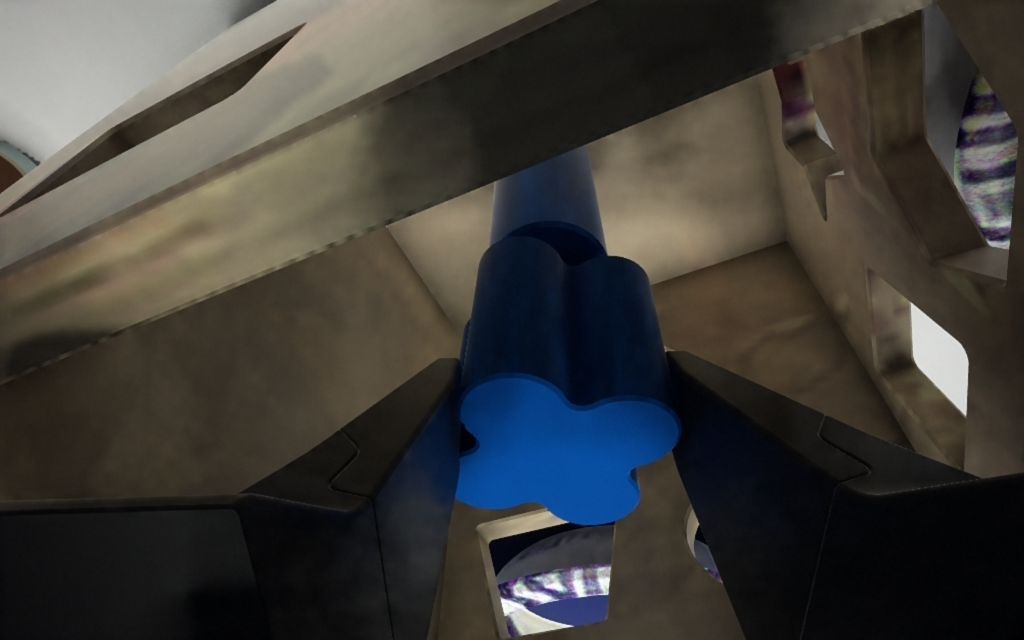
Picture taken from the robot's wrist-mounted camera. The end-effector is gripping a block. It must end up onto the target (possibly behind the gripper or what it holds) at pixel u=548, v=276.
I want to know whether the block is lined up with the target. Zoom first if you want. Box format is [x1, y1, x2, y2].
[320, 130, 740, 550]
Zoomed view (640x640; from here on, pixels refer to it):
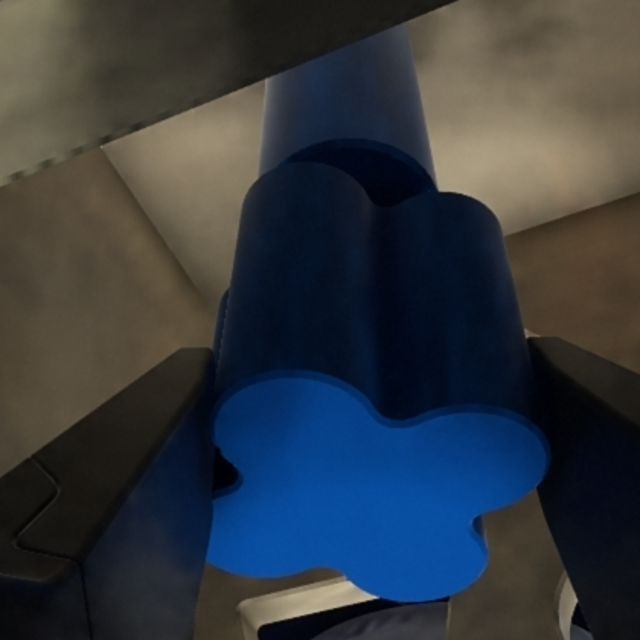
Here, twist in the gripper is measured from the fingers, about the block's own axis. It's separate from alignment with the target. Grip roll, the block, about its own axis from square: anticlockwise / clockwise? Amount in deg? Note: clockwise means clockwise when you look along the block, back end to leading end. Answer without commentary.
14.0 deg clockwise
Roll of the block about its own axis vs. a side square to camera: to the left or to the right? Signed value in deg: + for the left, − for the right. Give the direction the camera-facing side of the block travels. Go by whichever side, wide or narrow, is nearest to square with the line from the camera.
-15.7
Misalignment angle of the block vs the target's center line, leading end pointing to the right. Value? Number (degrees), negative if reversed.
1.7
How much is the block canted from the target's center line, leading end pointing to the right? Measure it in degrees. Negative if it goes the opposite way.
1.7
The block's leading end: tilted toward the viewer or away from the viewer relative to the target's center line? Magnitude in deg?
0.6 deg away
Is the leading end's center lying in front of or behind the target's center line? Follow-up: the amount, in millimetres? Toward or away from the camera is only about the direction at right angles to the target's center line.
1 mm behind
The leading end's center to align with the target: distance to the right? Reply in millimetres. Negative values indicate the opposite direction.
-1
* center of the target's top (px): (348, 222)
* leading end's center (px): (354, 279)
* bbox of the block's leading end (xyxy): [209, 146, 522, 388]
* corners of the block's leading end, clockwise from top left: (255, 146), (522, 204), (435, 388), (209, 344)
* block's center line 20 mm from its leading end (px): (356, 378)
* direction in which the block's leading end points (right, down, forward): [0.04, -0.64, 0.77]
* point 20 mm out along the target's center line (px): (352, 308)
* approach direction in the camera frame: [0.02, -0.65, 0.76]
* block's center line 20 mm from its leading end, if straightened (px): (360, 379)
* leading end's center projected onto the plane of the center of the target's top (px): (351, 225)
